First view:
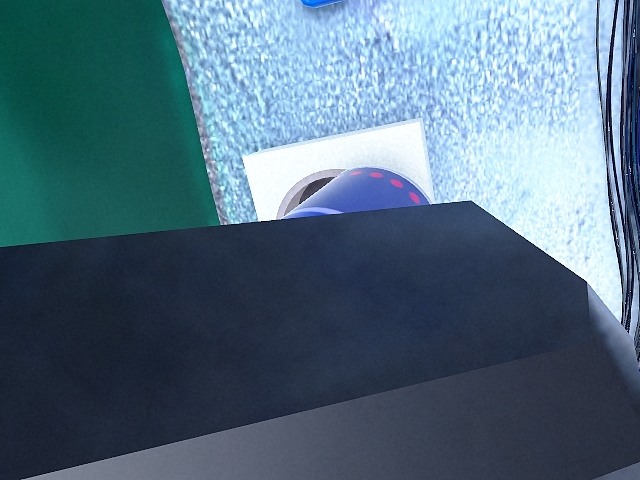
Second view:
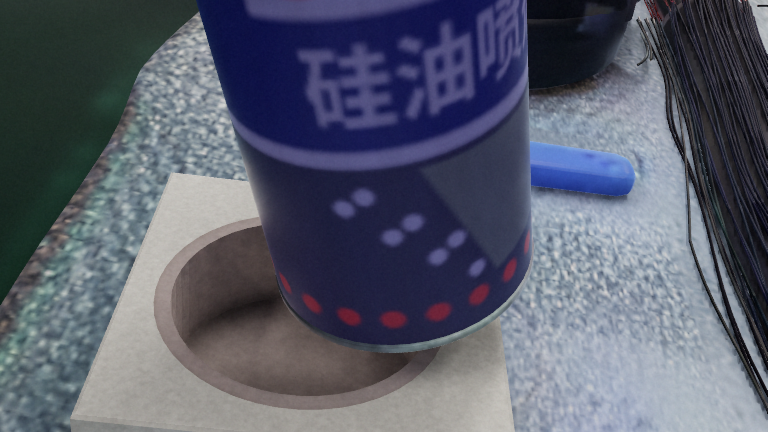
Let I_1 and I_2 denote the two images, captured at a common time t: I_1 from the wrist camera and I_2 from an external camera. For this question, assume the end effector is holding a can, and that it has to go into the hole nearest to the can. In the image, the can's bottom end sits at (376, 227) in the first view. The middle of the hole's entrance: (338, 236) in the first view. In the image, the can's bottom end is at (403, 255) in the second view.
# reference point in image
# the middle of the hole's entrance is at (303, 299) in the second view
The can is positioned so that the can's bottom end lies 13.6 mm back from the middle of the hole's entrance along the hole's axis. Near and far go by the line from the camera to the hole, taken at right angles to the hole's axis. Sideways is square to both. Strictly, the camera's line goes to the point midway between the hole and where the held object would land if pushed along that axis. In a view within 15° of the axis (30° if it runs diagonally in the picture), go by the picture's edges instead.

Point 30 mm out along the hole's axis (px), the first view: (326, 254)
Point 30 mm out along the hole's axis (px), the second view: (312, 205)
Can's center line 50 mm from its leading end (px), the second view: (378, 93)
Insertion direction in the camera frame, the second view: [-0.13, 0.81, 0.57]
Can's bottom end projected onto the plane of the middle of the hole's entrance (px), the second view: (396, 294)
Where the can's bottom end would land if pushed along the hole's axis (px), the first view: (380, 220)

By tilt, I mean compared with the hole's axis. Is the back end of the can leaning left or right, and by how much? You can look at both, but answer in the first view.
Left, 7°

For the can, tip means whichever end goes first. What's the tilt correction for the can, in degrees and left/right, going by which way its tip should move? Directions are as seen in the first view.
7° left

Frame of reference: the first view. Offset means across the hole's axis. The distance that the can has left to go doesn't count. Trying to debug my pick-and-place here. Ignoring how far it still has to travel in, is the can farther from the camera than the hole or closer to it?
Closer

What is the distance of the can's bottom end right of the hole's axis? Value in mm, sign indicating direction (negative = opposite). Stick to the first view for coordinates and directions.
15.1

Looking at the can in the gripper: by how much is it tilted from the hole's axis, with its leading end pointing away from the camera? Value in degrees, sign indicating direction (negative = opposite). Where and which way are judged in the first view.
-14

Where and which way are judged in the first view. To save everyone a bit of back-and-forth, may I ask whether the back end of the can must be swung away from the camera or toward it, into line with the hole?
Toward
